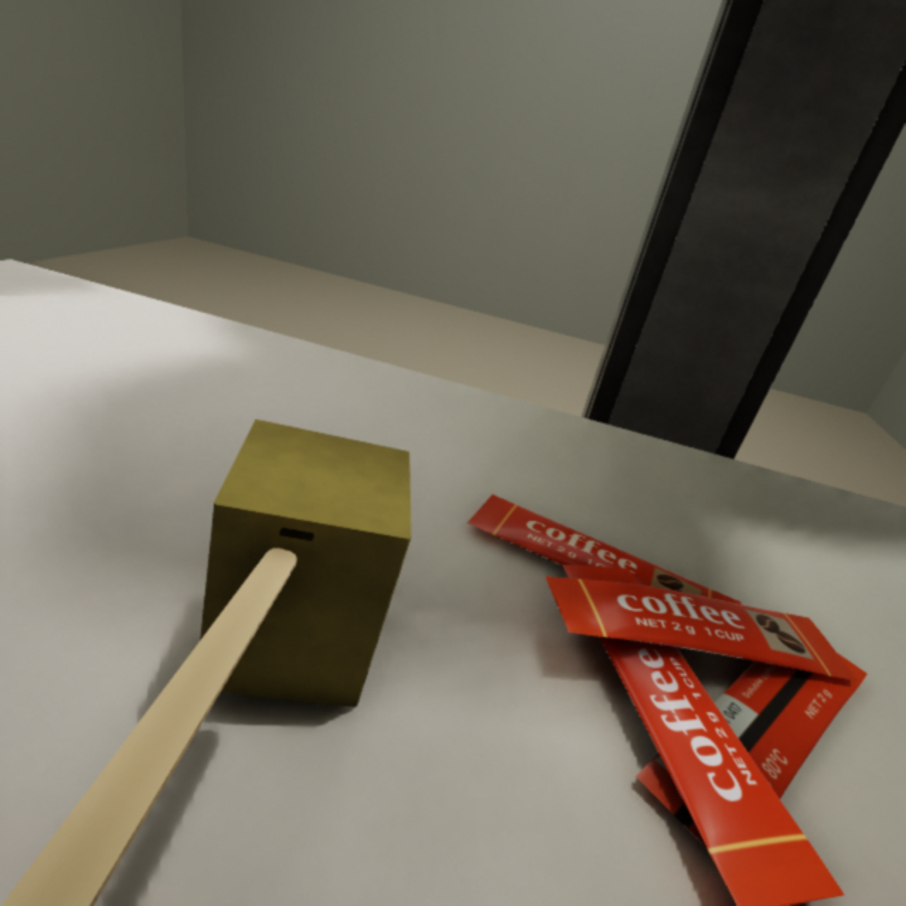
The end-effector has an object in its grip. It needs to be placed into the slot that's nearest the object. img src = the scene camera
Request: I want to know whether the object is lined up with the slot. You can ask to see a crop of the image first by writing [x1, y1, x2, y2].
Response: [190, 480, 430, 720]
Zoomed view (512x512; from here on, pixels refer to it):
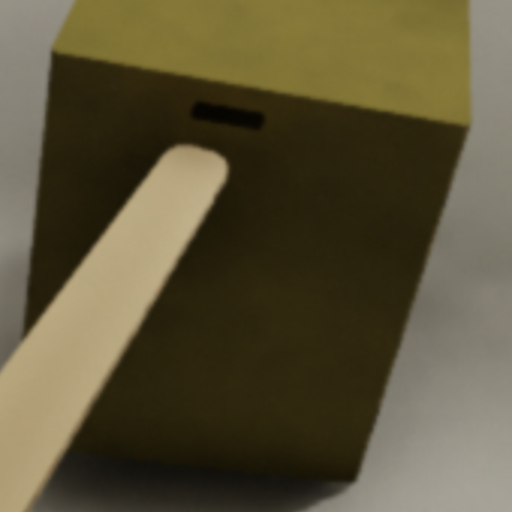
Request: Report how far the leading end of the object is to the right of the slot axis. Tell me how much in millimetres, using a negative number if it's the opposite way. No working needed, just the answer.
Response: -1.2
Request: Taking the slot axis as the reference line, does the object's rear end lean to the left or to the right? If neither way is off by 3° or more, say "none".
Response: Left
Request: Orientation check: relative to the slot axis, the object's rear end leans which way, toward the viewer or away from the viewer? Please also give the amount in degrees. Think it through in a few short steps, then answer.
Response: Leading end at [203, 155]
30 mm back along its center line: [83, 334]
If it were straight, that would be at [125, 437]
The difference has a component of 77.8 px toward the viewer
At about 9.88 px/mm, that's 77.8 / 9.88 = 7.9 mm
Its rear end leans asin(7.9 / 30) = 15° that way, so its leading end points away from the viewer
So: Toward, 15°
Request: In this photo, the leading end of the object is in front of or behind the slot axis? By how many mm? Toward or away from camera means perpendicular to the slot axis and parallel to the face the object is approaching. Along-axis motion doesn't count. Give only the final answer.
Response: Behind, 3.4 mm
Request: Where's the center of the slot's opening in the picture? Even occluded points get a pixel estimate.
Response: [227, 115]
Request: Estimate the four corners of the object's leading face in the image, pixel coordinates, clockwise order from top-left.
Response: [178, 140], [231, 157], [227, 170], [174, 153]
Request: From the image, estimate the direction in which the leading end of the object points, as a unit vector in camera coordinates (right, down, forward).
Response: [-0.02, -0.23, 0.97]
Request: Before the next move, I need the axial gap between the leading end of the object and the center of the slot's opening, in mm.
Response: 2.2 mm
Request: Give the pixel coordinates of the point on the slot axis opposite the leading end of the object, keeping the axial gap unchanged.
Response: [223, 130]
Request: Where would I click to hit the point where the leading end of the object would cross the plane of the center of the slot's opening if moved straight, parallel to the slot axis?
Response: [207, 140]
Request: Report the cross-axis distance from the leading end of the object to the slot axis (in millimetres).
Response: 3.6 mm
